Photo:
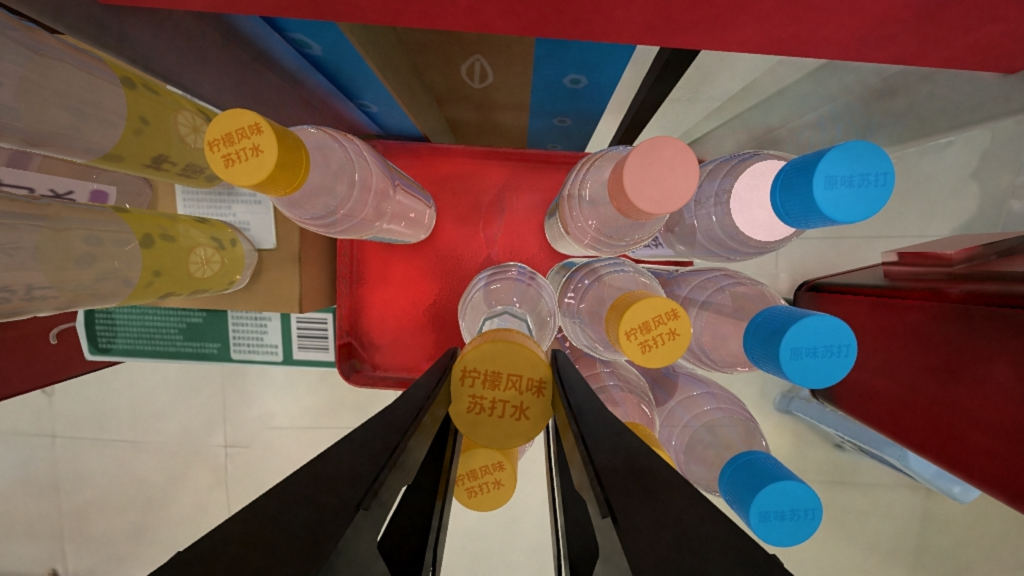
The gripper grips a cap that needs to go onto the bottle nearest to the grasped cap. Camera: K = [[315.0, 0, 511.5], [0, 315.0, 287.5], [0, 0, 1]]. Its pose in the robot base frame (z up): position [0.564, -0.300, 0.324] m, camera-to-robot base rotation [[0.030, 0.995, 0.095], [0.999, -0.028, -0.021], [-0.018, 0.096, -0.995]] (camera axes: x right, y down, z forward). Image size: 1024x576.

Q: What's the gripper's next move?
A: Swing the cap's rear end 5° away from the camera, pivoting on its leading end. Move the cap 3.5 mm toward the camera. Then push it straight on.
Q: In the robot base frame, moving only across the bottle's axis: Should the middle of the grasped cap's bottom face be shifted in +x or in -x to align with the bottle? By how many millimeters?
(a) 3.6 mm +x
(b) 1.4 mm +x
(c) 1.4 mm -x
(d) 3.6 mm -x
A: d
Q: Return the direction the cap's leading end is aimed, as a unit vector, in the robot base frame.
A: [0.08, -0.02, -1.00]
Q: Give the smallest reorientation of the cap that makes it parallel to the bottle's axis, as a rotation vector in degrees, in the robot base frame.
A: [1, 5, 0]
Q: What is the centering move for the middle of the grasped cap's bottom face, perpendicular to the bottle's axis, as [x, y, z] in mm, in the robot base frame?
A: [-3.6, -0.3, 0.0]
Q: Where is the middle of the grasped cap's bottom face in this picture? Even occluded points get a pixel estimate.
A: (502, 375)
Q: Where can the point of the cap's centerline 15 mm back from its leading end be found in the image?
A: (501, 391)
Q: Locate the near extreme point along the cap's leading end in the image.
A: (509, 328)
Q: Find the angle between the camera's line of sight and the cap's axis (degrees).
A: 16°
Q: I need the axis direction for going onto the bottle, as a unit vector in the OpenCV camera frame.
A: [0.02, -0.10, 1.00]
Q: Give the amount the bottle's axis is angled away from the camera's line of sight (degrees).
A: 15°
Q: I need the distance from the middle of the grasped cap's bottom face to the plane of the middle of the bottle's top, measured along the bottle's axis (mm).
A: 29.0 mm
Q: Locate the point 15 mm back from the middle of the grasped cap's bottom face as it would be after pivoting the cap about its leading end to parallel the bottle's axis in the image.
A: (500, 395)
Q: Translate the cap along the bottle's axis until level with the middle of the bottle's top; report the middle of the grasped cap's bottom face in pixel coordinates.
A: (506, 349)
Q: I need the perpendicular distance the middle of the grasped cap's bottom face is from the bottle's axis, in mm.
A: 3.6 mm
